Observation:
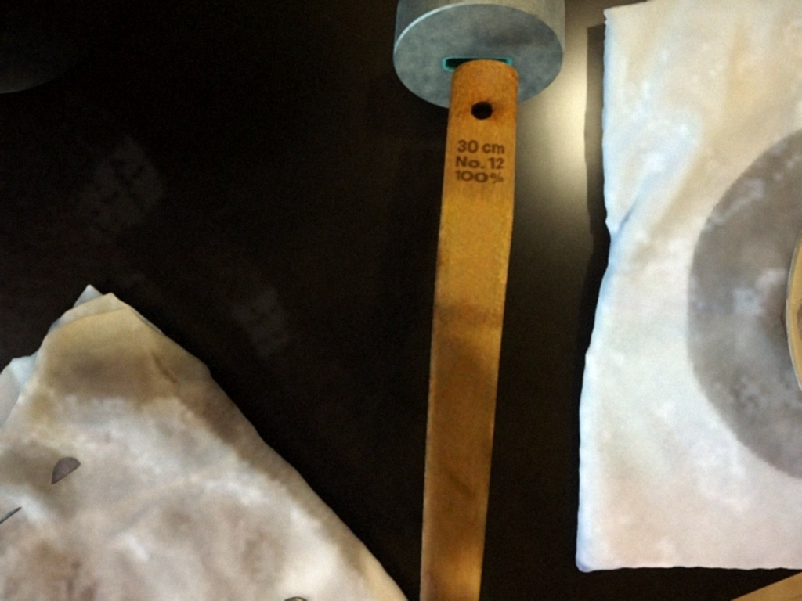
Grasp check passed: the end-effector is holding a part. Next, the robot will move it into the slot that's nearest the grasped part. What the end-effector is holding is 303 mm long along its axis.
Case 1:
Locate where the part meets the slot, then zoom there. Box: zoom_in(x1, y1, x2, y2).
zoom_in(250, 0, 650, 400)
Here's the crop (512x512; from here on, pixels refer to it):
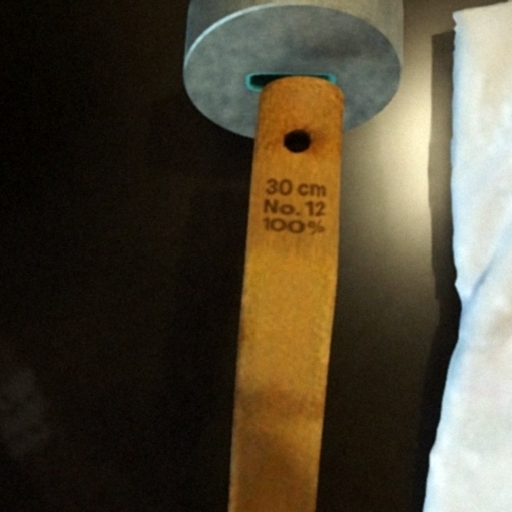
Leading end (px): [301, 85]
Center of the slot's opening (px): [290, 83]
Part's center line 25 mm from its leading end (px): [296, 164]
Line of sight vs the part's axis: 48.8°
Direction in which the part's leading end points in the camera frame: [0.10, -0.95, 0.30]
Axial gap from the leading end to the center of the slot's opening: 9 mm
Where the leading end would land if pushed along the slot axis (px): [302, 56]
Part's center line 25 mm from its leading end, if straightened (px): [297, 170]
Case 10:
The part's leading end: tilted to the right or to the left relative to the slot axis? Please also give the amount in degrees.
0.8° right
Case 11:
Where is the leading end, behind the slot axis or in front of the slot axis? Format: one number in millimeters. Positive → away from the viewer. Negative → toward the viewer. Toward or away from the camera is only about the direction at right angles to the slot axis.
-11
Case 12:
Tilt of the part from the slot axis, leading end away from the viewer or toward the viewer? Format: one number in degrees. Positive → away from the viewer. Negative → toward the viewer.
+5.4
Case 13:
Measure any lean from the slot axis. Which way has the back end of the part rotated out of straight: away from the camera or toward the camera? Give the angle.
Toward the camera, 5.4°
